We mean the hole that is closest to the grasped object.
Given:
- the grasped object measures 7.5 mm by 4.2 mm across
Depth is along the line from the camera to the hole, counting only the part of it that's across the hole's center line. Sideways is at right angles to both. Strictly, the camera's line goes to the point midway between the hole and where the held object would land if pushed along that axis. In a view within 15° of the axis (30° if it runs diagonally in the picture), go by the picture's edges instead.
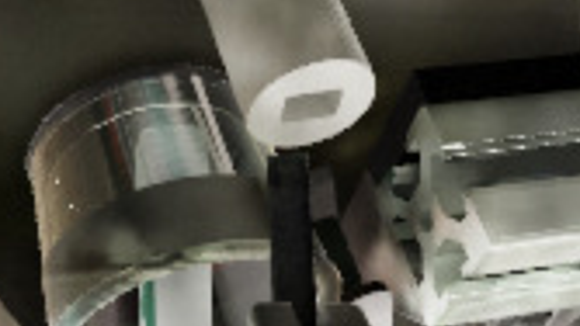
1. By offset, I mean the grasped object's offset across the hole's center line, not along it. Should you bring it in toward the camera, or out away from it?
In toward the camera
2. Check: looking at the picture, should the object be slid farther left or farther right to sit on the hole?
Farther right
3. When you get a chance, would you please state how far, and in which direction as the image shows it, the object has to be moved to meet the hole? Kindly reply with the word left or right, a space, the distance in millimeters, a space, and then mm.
right 7.4 mm
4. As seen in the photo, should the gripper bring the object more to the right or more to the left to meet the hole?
It should bring it more to the right.
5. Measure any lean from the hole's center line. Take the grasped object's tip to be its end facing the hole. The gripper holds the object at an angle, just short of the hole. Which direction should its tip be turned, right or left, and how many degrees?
Left, 15.5 degrees
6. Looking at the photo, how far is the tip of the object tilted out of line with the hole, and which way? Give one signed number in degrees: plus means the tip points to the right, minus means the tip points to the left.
15.5°
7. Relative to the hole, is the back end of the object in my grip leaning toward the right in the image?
No
